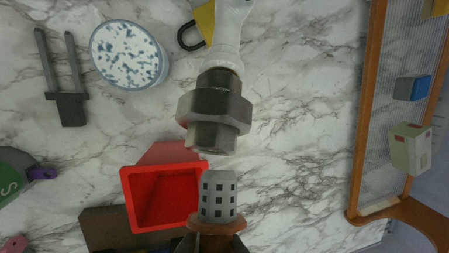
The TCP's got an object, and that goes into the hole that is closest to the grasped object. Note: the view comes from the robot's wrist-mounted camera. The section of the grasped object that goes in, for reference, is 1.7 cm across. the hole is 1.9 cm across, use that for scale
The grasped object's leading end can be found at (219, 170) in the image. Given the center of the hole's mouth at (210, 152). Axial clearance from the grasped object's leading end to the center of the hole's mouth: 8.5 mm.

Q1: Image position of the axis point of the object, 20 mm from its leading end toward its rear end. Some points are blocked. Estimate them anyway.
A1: (216, 215)
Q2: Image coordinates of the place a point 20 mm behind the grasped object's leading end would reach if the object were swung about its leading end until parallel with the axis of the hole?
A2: (214, 215)
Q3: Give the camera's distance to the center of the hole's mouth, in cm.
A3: 8.2 cm
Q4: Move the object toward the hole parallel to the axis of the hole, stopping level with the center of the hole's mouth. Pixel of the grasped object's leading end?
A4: (221, 152)
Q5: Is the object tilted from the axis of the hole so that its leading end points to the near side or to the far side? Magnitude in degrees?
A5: 1° to the near side
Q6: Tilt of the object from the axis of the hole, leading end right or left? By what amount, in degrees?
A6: 4° left
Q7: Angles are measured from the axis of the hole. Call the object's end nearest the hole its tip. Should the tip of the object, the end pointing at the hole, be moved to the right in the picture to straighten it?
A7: Yes
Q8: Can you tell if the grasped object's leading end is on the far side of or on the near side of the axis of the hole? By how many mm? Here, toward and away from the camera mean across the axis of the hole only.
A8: Can't tell exactly from this view: probably between 21.0 mm to the near side and 1.0 mm to the near side. A closer look or another angle would help.
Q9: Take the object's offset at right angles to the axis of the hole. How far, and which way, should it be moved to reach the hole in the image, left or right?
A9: 5.3 mm left
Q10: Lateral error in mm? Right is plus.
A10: 5.3 mm
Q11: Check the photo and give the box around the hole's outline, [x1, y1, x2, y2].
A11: [192, 149, 228, 155]
